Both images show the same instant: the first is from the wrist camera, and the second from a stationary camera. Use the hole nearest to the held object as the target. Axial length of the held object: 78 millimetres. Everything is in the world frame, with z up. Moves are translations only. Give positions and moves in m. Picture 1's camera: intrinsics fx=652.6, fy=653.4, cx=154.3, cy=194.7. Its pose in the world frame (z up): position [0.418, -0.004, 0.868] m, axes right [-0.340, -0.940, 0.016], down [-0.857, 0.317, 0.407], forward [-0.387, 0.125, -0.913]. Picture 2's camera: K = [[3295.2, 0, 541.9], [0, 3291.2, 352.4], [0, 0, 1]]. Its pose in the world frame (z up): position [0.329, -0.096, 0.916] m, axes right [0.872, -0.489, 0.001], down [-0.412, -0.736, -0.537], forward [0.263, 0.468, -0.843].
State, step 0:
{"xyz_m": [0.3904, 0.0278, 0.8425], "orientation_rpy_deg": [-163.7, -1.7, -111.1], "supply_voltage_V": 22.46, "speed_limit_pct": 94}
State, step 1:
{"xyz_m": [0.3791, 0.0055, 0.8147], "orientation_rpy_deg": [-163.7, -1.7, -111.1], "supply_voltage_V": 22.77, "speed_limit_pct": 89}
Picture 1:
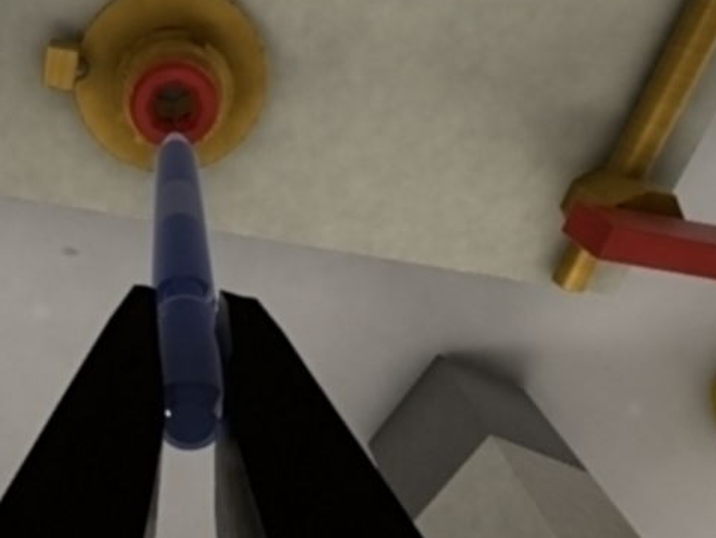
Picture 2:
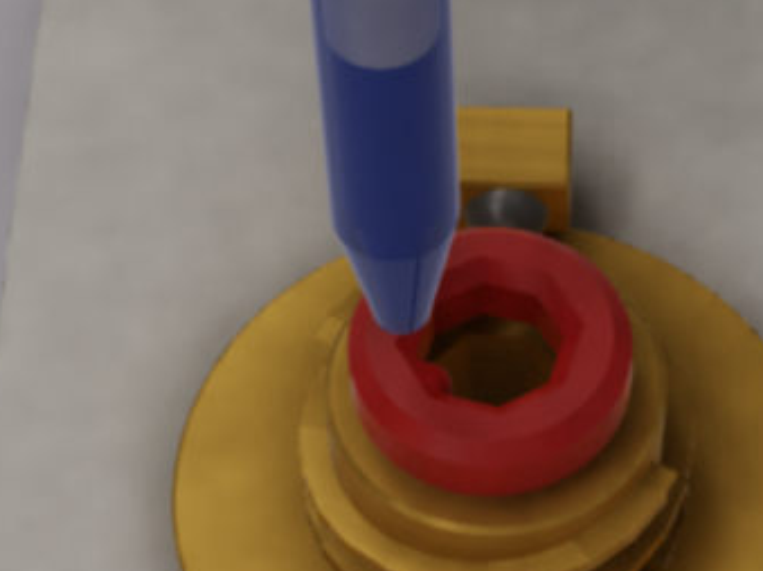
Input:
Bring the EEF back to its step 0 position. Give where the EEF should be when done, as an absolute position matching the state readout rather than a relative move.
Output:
[0.3904, 0.0278, 0.8425]
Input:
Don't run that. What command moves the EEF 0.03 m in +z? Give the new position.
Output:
[0.3791, 0.0055, 0.8447]
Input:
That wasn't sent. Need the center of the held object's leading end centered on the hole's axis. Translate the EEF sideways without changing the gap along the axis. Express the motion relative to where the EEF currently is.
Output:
[0.0051, -0.0018, 0.0000]
